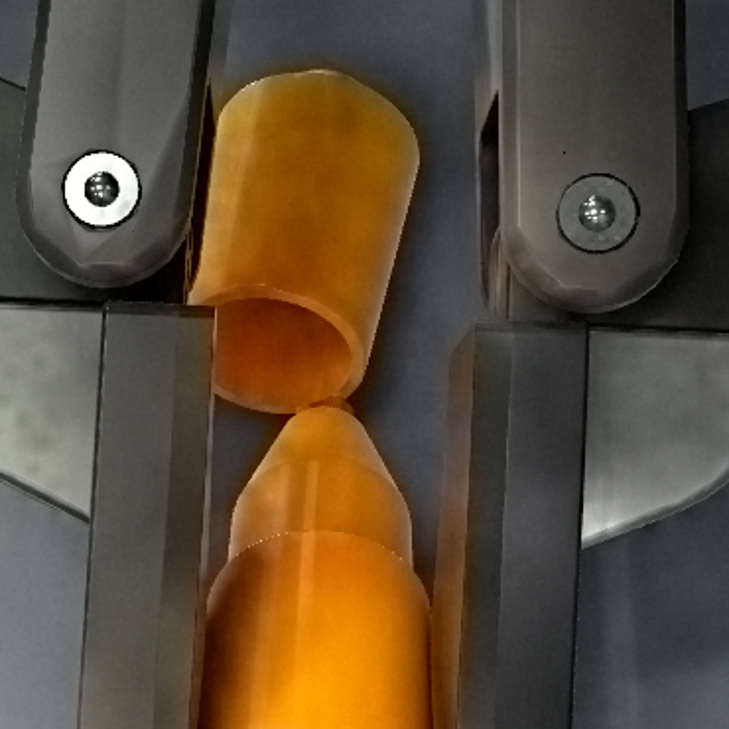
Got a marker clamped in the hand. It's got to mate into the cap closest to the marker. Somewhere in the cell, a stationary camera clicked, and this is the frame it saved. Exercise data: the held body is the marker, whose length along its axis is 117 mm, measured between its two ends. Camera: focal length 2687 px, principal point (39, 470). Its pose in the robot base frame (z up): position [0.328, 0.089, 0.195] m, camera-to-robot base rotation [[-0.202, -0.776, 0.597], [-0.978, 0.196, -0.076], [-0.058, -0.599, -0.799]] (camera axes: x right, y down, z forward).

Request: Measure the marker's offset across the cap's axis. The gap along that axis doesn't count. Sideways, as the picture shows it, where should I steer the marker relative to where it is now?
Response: Further left

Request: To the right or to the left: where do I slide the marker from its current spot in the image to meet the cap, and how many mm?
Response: To the left, 4.8 mm

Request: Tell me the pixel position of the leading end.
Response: (319, 404)

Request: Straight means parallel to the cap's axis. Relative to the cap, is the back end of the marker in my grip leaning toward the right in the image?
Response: Yes

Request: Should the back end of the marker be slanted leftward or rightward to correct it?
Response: It should be slanted leftward.

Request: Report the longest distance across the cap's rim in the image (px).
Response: 164 px

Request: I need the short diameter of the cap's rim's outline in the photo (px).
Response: 104 px

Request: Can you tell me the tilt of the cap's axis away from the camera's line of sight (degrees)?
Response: 50°

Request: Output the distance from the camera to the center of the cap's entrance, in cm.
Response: 22.6 cm

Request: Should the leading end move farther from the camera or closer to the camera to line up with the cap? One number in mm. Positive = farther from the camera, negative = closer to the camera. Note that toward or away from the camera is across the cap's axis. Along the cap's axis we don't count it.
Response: -0.2

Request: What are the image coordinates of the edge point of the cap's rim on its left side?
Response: (190, 336)

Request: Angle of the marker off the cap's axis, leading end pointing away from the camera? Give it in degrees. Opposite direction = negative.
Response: 13

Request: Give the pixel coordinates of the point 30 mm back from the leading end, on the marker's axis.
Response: (310, 652)

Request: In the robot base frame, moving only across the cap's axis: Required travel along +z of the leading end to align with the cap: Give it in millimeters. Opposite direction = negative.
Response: 0.7

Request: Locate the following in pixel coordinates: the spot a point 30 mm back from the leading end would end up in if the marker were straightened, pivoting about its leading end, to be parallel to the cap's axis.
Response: (258, 703)

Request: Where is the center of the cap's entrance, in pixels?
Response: (271, 353)

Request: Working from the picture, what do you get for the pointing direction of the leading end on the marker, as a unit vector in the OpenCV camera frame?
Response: [0.10, -0.63, 0.77]

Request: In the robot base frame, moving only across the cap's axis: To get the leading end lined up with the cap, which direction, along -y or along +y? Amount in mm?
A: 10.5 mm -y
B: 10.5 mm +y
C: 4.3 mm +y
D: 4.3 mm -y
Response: C

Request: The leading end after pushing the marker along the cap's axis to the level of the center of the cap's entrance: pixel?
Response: (327, 366)

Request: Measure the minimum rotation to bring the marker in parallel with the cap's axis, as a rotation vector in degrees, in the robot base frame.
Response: [-5, -11, -7]

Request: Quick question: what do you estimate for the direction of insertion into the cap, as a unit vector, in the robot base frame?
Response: [0.91, -0.41, -0.03]

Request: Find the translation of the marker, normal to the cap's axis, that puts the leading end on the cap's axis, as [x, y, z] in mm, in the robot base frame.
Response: [2.0, 4.3, 0.7]

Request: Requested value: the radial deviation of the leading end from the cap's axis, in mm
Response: 4.8 mm
